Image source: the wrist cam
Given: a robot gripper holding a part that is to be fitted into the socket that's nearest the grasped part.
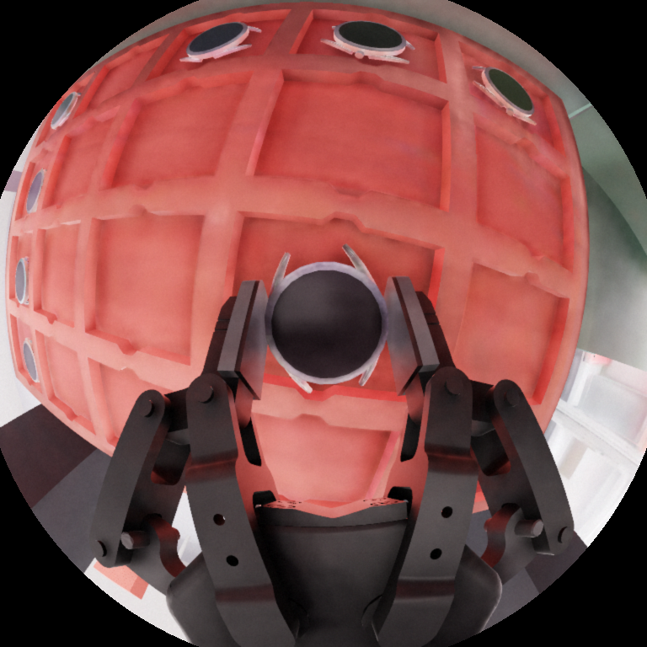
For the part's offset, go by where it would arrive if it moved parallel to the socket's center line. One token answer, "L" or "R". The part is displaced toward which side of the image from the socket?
L
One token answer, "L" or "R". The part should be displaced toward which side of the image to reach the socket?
R
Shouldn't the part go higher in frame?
Yes
